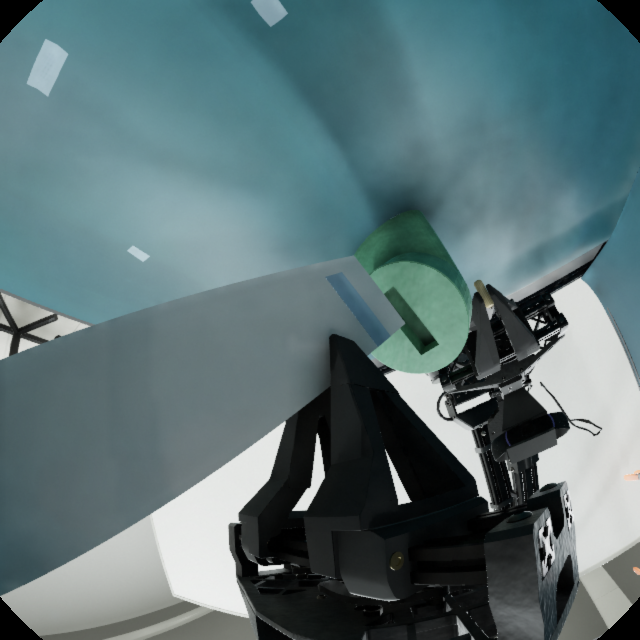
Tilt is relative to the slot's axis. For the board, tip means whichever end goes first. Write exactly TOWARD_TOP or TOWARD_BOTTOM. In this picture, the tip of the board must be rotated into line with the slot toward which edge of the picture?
TOWARD_TOP
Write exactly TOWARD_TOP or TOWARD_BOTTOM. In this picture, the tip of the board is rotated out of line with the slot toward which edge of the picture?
TOWARD_BOTTOM
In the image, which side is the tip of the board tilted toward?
Right
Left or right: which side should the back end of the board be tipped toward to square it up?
Right
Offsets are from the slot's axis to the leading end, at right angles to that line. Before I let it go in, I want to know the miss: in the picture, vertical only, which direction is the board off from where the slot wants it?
Up
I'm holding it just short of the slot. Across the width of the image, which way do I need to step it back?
To the right.
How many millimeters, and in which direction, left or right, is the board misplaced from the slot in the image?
19.7 mm, left
